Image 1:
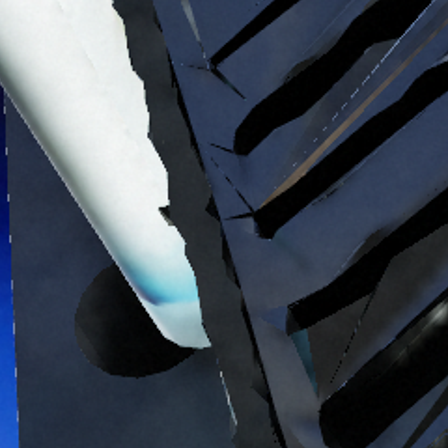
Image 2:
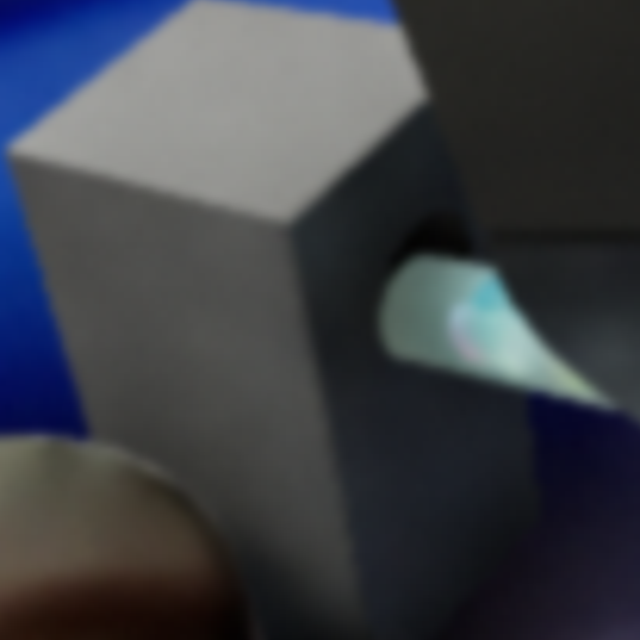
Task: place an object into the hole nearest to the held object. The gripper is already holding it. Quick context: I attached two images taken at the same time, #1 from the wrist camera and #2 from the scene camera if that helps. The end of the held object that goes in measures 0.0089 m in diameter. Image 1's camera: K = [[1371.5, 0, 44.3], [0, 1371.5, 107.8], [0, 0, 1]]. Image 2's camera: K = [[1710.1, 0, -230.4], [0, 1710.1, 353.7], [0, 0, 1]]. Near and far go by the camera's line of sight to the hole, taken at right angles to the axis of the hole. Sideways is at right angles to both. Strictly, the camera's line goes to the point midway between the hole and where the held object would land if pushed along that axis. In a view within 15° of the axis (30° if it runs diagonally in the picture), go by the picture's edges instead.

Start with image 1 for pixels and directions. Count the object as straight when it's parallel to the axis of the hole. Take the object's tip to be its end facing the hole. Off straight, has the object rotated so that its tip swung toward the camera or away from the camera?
Away from the camera

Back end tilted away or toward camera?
toward

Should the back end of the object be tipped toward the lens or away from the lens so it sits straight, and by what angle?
Away from the lens, 4.7°

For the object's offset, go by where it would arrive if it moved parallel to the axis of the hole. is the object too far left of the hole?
no

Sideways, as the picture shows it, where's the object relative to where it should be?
Too far right

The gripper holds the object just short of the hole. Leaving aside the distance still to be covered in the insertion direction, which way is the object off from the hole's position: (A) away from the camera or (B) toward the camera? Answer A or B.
B

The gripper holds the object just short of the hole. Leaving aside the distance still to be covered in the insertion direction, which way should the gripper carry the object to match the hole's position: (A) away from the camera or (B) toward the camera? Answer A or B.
A

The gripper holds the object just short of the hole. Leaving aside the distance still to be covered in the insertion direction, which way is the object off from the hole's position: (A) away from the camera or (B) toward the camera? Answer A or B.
B
